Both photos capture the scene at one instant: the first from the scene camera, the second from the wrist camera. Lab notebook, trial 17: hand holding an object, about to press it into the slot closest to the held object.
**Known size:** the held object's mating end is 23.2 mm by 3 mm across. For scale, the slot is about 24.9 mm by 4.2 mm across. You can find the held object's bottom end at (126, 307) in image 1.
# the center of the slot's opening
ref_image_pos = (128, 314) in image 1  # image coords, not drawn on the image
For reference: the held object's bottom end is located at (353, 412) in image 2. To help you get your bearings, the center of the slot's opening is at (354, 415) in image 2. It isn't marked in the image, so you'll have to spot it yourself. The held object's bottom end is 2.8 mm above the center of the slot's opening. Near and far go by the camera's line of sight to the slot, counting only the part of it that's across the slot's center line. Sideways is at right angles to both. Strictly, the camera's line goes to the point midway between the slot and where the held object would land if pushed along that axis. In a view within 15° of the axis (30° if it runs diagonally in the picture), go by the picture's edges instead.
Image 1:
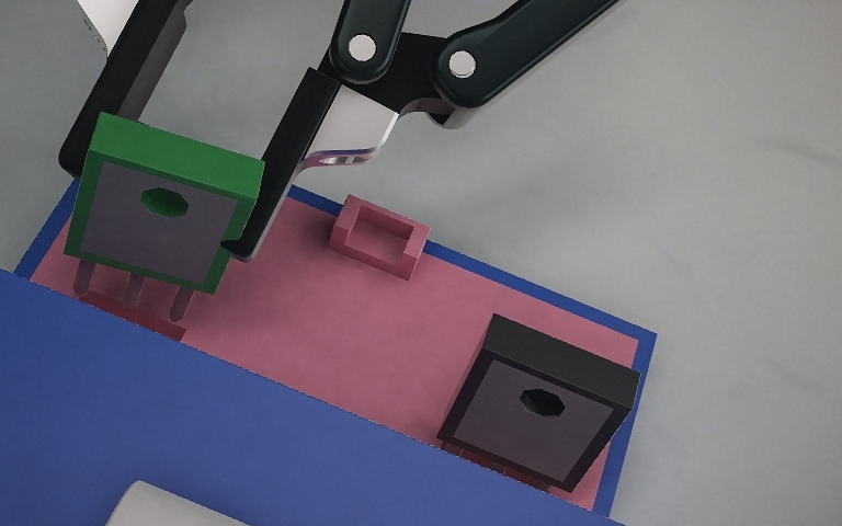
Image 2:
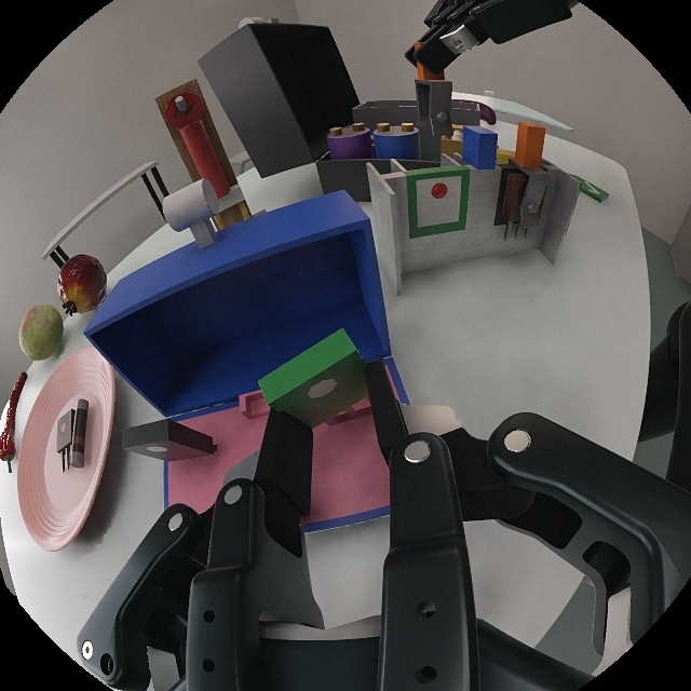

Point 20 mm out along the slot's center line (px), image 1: (129, 265)
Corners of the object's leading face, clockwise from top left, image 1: (76, 290), (178, 317), (176, 324), (74, 297)
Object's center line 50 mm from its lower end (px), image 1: (174, 168)
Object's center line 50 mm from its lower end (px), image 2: (310, 371)
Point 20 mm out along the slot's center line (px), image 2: (346, 397)
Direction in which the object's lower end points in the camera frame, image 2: [0.28, 0.45, 0.85]
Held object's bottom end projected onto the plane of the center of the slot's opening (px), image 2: (354, 414)
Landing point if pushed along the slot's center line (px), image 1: (126, 314)
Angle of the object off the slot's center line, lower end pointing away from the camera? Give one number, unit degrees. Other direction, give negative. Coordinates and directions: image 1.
-1
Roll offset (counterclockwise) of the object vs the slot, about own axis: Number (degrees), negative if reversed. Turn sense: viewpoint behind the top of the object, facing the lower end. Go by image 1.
13
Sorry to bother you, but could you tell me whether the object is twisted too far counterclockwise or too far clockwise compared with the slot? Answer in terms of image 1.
Counterclockwise
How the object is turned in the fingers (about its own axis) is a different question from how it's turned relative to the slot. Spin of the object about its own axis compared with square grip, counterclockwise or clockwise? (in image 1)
Counterclockwise
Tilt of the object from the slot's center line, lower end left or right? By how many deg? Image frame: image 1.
Left, 9°
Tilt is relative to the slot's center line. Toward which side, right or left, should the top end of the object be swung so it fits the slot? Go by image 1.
left
